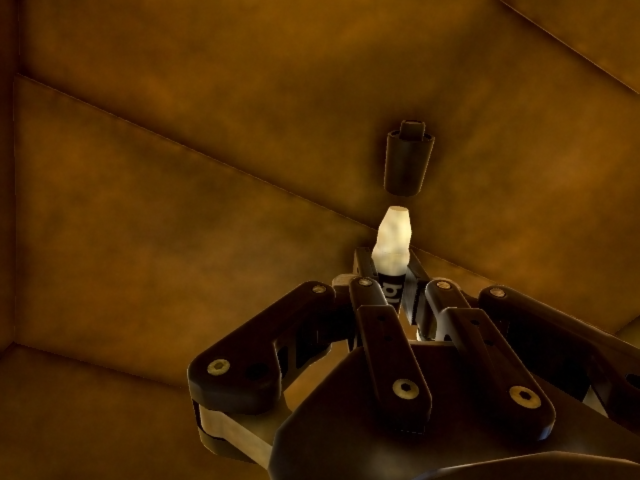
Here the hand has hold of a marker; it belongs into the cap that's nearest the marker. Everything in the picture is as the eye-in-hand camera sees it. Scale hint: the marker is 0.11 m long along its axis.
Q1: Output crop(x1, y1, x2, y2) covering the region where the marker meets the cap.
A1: crop(340, 170, 490, 320)
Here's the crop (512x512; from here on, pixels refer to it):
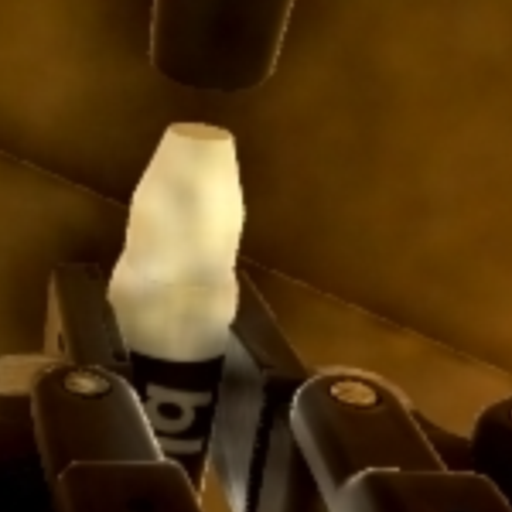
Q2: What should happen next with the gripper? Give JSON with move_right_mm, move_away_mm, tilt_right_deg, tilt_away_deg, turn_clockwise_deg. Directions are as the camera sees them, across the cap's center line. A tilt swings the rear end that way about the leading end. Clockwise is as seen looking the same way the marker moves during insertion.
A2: {"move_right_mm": -0.3, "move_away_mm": 3.4, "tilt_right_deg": -1, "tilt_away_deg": 11, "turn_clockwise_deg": 0}
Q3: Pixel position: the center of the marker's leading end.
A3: (200, 131)
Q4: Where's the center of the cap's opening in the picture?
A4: (210, 64)
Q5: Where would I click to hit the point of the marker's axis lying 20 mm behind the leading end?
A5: (175, 274)
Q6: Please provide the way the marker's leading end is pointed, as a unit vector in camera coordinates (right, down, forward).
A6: [0.08, -0.93, -0.37]
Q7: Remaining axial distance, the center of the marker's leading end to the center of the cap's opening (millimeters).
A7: 7.9 mm
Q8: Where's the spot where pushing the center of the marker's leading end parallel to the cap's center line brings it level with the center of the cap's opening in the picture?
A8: (210, 74)
